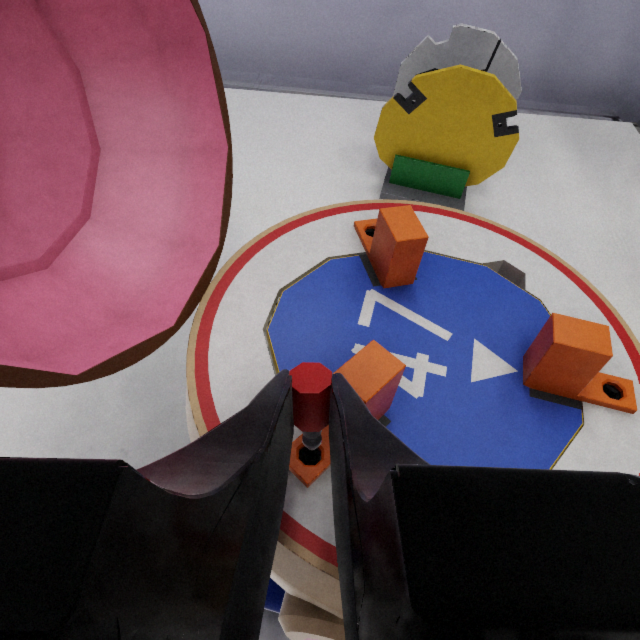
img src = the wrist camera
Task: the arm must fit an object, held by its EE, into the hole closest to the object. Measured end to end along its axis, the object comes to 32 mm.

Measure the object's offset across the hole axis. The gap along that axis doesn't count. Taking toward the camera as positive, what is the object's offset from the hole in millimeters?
2.2 mm
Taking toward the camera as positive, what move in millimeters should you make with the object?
-2.2 mm
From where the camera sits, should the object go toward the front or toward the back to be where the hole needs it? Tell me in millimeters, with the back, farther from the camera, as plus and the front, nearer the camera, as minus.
+2.2 mm
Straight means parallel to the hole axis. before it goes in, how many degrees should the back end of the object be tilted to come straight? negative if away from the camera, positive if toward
+11°
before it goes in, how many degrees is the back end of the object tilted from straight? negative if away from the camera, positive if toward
-11°
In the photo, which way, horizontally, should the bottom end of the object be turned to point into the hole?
Left
